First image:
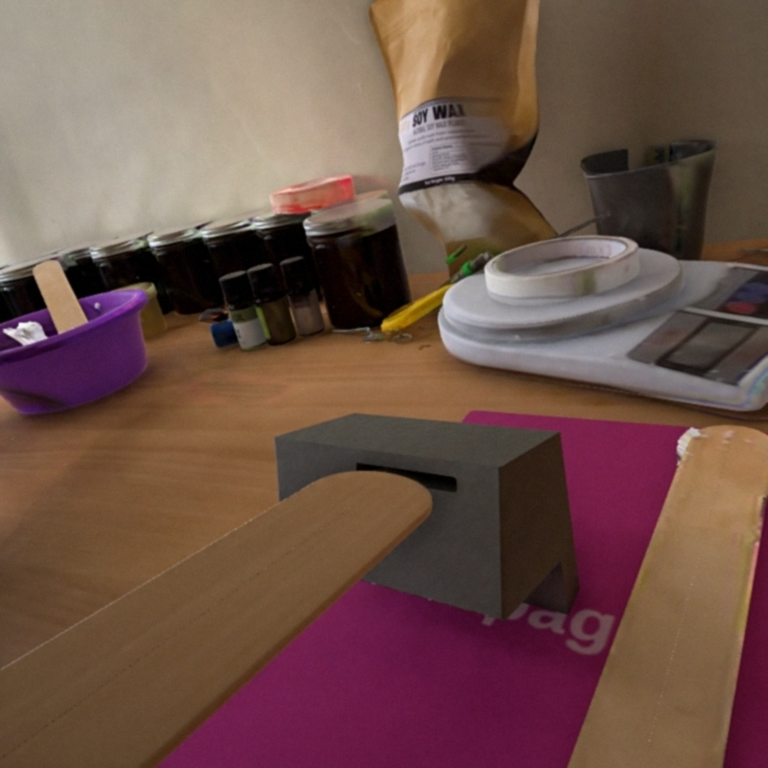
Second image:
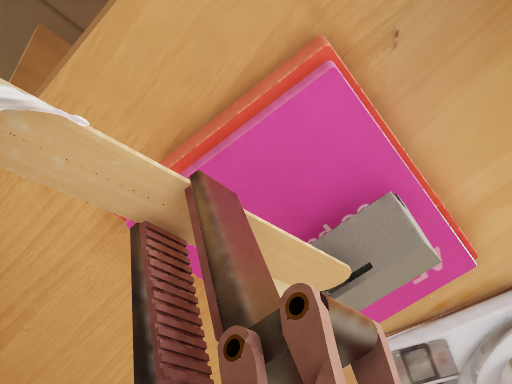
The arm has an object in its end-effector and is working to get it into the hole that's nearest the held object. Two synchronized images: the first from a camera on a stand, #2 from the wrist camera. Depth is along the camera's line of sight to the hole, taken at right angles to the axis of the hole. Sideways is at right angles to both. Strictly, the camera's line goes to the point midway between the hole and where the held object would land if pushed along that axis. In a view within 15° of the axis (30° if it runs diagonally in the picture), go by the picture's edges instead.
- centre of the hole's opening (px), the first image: (403, 476)
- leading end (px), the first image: (397, 477)
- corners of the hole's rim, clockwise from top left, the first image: (355, 462), (456, 477), (457, 493), (356, 476)
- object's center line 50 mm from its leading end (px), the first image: (235, 592)
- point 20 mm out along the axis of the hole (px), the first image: (350, 502)
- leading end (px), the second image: (337, 284)
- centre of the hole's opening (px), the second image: (348, 278)
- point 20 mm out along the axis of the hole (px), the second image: (333, 269)
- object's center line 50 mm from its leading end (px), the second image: (281, 257)
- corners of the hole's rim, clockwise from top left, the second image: (324, 289), (370, 261), (373, 267), (327, 295)
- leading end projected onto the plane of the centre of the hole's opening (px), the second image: (344, 287)
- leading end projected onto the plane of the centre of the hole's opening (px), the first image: (418, 467)
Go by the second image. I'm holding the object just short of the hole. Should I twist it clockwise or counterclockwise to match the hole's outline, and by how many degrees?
Counterclockwise, 7 degrees.
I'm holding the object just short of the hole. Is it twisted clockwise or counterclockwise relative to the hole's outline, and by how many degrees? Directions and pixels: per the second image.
Clockwise, 7 degrees.
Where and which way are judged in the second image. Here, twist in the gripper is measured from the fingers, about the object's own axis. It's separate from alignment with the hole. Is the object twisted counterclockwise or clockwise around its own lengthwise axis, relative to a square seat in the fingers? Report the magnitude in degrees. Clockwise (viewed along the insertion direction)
clockwise, 6°
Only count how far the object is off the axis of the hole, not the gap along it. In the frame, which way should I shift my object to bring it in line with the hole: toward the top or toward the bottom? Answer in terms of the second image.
top
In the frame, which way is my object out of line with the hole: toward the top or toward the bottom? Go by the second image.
bottom
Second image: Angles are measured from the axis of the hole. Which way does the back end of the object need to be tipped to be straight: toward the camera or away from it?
The back end needs to be tipped toward the camera.
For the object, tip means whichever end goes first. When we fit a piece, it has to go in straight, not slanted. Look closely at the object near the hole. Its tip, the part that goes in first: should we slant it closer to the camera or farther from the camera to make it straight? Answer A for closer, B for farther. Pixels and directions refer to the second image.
B
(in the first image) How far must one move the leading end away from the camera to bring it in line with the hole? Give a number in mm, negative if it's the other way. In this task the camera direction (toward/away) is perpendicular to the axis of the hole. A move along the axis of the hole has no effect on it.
5.0
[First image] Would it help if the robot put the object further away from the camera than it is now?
Yes
